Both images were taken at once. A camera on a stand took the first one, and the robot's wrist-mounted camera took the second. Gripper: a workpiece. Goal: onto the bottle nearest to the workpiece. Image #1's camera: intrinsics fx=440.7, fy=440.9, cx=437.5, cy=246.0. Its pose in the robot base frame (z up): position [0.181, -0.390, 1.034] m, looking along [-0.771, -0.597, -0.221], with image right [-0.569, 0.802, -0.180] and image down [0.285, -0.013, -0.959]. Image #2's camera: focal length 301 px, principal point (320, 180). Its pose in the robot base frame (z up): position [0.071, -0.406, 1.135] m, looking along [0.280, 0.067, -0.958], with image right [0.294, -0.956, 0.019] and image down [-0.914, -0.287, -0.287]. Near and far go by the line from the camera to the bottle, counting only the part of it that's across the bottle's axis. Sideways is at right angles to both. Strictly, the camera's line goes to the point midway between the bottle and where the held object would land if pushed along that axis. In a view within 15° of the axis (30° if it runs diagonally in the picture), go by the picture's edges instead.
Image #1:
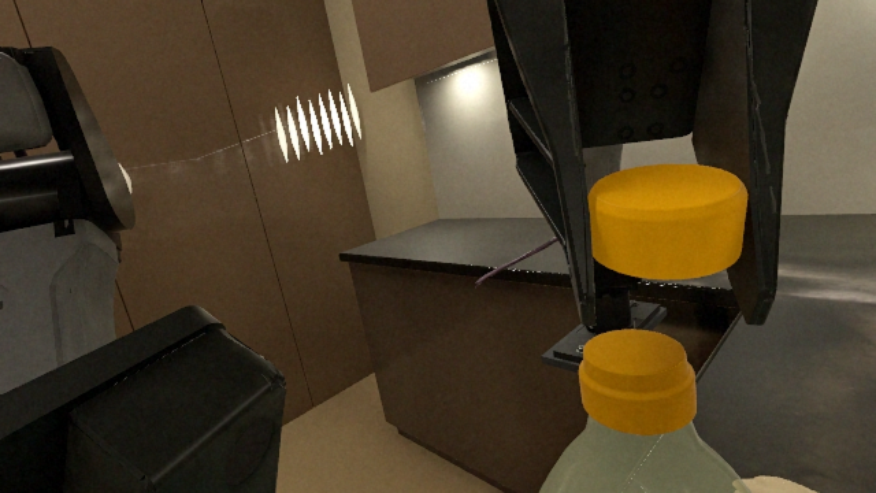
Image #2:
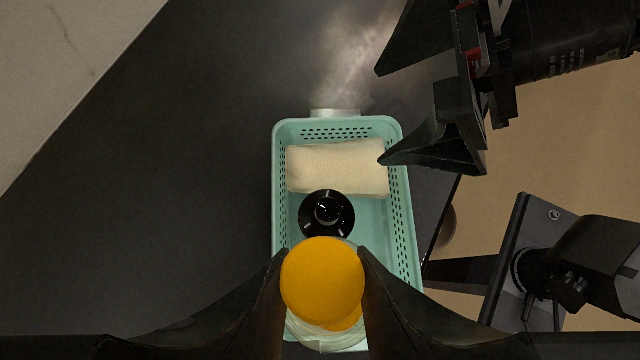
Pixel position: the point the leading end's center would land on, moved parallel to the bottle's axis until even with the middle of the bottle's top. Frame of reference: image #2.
(321, 280)
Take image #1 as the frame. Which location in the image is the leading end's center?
(660, 246)
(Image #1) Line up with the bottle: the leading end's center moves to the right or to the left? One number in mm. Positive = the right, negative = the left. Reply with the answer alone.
-9
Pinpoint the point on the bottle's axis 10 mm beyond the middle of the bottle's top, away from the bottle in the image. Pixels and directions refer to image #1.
(629, 317)
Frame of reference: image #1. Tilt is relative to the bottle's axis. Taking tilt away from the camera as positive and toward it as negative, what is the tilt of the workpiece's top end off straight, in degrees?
-11°
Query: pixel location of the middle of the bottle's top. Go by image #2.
(336, 301)
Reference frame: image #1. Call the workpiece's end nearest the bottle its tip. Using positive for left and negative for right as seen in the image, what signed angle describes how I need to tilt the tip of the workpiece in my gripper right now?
-4°
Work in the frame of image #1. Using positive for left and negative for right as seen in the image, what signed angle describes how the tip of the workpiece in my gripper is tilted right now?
4°
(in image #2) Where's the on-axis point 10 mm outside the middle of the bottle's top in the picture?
(338, 303)
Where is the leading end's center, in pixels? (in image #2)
(322, 283)
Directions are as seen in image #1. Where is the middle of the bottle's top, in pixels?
(631, 349)
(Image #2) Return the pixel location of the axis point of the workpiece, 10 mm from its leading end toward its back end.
(322, 279)
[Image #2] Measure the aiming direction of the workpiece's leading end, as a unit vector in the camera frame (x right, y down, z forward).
[0.03, 0.47, 0.88]
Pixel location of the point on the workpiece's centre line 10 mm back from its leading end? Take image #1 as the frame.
(661, 208)
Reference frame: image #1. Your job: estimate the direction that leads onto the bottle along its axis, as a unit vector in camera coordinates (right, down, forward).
[0.18, 0.96, 0.22]
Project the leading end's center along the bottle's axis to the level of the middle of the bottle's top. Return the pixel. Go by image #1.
(669, 367)
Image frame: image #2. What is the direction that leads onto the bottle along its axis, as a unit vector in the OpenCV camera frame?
[-0.02, 0.29, 0.96]
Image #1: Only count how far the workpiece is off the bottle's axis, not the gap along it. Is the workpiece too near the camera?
Yes
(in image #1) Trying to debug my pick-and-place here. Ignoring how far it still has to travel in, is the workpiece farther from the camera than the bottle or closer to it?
Closer
